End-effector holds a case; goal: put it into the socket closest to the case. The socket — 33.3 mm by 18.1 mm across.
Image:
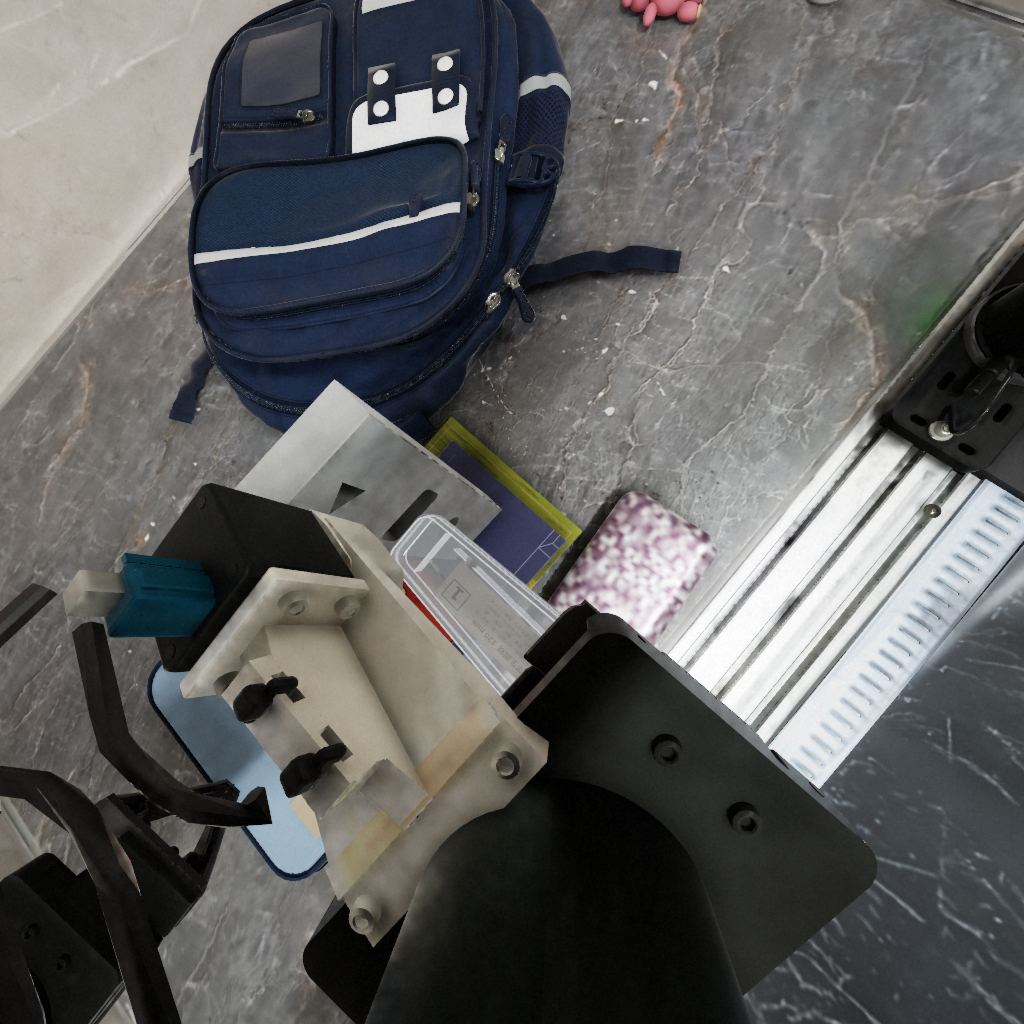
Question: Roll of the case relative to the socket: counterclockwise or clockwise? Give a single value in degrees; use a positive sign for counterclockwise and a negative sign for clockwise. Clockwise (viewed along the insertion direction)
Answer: 7

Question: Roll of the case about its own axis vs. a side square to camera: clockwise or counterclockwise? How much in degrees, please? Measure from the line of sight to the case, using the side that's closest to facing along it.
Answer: Counterclockwise, 19°

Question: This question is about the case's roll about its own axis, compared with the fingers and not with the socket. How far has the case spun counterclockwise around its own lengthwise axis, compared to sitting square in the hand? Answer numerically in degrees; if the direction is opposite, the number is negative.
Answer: 0

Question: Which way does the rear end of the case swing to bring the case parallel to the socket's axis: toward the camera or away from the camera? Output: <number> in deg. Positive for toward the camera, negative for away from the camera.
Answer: 0

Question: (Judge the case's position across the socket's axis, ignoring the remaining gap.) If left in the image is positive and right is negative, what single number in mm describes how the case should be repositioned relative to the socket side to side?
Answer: -5.8 mm

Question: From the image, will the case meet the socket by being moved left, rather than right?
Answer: No

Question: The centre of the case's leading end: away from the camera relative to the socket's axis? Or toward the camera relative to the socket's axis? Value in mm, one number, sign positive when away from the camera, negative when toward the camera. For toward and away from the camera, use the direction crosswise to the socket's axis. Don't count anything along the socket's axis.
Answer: -8.1

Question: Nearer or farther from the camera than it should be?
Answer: nearer

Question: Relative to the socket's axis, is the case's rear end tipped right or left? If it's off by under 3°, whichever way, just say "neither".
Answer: neither
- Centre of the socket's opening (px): [410, 516]
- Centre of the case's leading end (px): [410, 533]
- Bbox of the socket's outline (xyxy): [379, 488, 439, 541]
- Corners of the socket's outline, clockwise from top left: [426, 488], [439, 494], [396, 541], [379, 539]
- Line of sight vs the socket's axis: 68°
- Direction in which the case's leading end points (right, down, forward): [-0.72, -0.66, 0.22]
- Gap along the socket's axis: 9.4 mm
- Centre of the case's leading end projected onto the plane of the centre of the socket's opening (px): [397, 519]
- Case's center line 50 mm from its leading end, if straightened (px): [484, 609]
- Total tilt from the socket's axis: 1°
